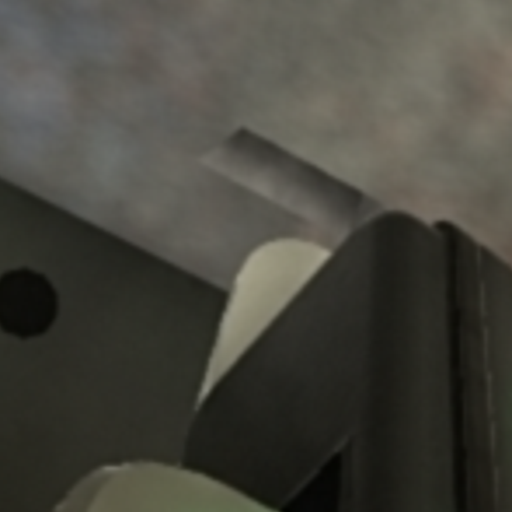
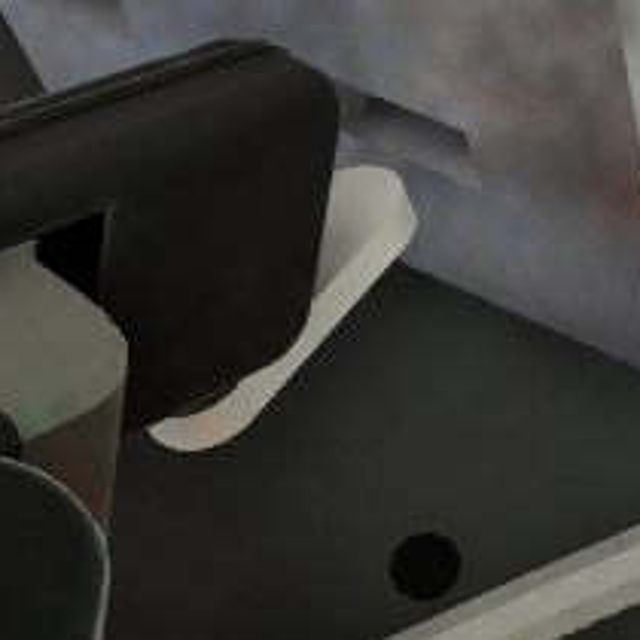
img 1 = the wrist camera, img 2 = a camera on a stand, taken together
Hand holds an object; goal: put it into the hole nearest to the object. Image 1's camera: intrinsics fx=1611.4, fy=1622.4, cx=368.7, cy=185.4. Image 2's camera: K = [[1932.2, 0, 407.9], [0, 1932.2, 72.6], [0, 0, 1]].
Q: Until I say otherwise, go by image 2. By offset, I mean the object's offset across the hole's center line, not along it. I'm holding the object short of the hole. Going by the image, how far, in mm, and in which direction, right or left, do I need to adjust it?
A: 1 mm, left
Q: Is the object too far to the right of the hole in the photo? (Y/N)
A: Y
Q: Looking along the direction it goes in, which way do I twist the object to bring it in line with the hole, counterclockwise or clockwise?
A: Twist it 15° clockwise.
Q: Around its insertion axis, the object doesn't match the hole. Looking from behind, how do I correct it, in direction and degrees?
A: Clockwise by 15°
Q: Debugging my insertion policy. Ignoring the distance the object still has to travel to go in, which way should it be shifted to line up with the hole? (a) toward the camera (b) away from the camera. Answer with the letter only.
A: b
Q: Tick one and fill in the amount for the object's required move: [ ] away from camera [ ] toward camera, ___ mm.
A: Away from camera, 2 mm
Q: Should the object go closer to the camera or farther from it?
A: Farther
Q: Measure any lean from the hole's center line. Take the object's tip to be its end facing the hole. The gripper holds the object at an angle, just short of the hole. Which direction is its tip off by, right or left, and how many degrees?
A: Right, 6 degrees
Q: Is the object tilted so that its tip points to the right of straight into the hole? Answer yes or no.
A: yes
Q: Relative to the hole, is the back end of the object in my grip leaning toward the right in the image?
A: No
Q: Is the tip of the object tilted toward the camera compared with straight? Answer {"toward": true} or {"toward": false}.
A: {"toward": false}
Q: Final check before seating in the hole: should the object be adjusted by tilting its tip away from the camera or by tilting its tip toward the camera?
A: It should be adjusted by tilting its tip 8° toward the camera.
